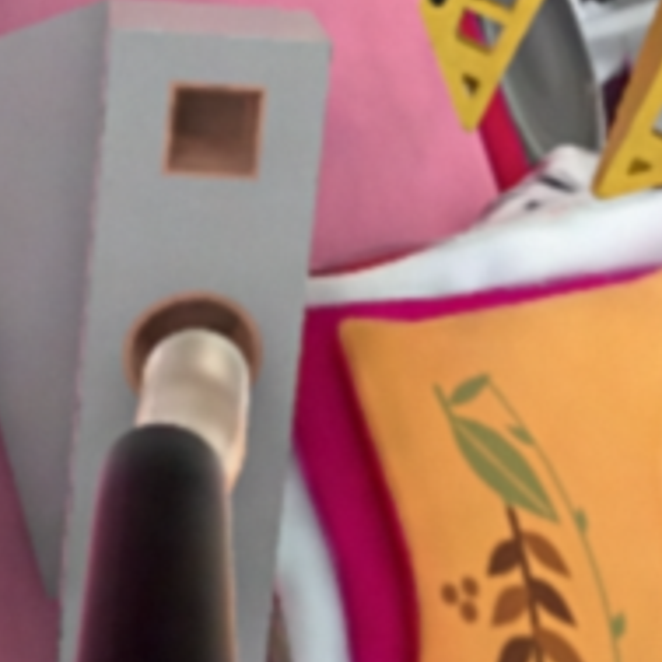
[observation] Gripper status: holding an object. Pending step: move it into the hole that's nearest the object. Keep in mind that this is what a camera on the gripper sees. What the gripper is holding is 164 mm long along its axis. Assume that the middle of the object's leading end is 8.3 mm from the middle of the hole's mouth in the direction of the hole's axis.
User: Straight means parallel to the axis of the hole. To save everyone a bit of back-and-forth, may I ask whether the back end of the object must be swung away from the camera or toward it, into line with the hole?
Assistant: Away
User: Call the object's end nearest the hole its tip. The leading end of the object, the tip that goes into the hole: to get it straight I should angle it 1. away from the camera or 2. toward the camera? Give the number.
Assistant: 2
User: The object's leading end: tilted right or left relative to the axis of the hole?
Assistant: right
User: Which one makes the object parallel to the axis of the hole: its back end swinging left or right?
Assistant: right
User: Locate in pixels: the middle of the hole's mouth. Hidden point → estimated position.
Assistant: (192, 355)
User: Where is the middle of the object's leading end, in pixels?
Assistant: (195, 375)
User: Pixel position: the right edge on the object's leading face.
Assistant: (246, 368)
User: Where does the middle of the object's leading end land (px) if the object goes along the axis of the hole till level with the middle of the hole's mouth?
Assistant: (193, 356)
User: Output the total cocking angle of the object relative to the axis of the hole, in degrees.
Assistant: 5 degrees
